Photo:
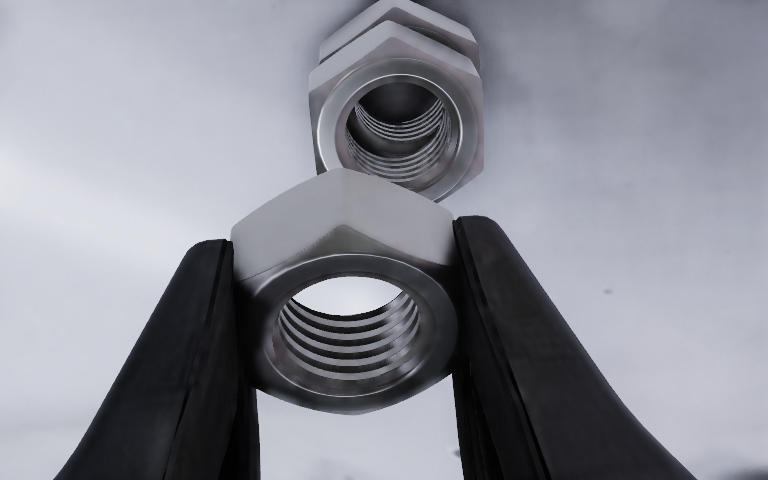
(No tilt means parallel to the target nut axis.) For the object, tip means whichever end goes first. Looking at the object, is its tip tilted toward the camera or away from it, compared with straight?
toward
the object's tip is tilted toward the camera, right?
yes
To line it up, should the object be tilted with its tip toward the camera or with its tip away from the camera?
Tilt it 12° with its tip away from the camera.
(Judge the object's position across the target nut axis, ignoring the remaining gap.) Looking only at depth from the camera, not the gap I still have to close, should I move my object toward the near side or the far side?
Toward the near side.
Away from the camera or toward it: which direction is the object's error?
Away from the camera.
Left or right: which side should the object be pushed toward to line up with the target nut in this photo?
right
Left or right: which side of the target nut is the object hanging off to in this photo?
left
